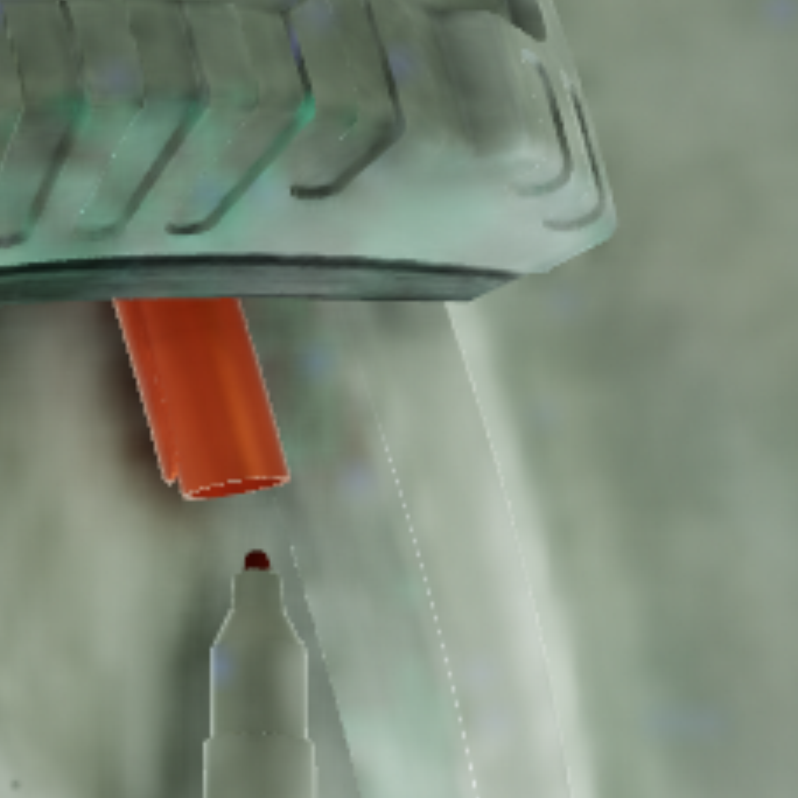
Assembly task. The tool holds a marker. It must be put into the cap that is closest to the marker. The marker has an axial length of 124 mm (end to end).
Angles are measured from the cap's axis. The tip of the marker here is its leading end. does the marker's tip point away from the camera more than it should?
yes
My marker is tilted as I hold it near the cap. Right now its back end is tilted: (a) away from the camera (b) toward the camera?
b
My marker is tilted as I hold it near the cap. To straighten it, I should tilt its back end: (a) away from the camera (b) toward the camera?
a
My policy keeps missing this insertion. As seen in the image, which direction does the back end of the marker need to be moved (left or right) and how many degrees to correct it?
Right, 10 degrees
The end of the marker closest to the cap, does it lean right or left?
It leans right.
